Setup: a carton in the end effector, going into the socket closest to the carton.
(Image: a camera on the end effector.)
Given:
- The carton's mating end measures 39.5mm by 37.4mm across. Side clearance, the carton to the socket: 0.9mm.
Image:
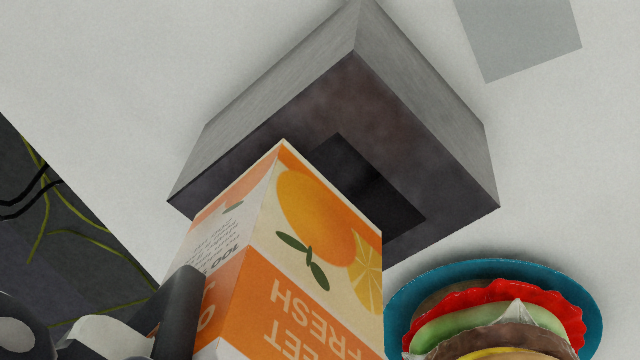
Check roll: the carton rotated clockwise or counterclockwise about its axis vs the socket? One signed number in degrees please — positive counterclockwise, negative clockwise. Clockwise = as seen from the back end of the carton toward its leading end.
1.3
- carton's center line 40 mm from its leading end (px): (263, 321)
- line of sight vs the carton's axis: 34.3 degrees
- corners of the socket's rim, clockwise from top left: (245, 199), (337, 131), (427, 219), (334, 273)
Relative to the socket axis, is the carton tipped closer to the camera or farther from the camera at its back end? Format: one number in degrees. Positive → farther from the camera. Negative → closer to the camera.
-8.3
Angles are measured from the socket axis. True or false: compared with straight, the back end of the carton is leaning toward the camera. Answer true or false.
true
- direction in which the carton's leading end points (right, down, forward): [0.09, -0.48, 0.87]
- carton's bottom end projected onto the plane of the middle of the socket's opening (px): (295, 191)
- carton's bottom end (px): (287, 223)
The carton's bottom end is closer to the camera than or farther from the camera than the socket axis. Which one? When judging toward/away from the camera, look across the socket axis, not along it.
closer
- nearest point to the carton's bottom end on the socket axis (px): (331, 242)
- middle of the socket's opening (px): (335, 209)
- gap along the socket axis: 15 mm
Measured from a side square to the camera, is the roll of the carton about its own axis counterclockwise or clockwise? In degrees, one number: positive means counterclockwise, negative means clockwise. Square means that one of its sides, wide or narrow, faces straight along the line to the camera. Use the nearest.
-33.0
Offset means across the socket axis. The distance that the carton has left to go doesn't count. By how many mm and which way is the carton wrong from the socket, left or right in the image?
13 mm left
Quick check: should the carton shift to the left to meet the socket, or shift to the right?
It should shift to the right.
